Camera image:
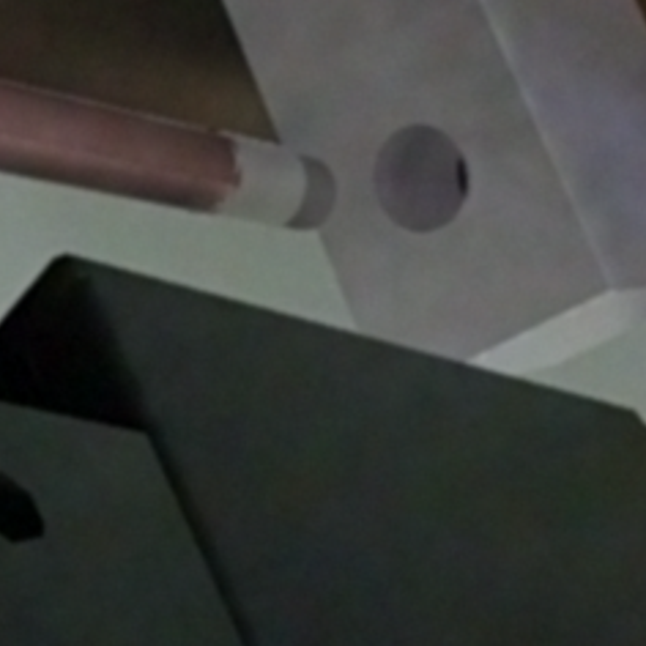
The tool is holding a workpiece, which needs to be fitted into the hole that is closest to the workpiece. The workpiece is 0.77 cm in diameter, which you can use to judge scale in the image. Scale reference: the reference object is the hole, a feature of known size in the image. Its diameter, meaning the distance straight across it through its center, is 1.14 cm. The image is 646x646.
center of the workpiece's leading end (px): (313, 195)
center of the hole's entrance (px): (419, 178)
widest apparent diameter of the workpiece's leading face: 74 px
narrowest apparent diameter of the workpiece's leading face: 56 px
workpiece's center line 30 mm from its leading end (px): (95, 147)
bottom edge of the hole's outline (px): (424, 233)
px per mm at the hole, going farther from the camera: 8.3
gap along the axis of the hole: 32 mm
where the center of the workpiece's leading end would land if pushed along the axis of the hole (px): (463, 184)
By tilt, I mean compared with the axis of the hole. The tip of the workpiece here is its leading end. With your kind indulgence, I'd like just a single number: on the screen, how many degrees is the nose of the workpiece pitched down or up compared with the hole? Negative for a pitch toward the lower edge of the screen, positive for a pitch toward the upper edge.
-10°
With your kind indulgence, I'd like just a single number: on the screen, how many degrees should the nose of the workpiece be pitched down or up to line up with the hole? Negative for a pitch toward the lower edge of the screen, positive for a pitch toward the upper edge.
+10°
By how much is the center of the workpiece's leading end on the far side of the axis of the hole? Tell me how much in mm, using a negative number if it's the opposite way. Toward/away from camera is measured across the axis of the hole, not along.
-5
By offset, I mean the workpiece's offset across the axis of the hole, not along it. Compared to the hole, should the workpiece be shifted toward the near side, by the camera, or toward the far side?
Toward the far side, 5 mm.
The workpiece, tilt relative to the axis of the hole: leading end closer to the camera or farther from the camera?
closer
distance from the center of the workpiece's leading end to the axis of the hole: 5 mm
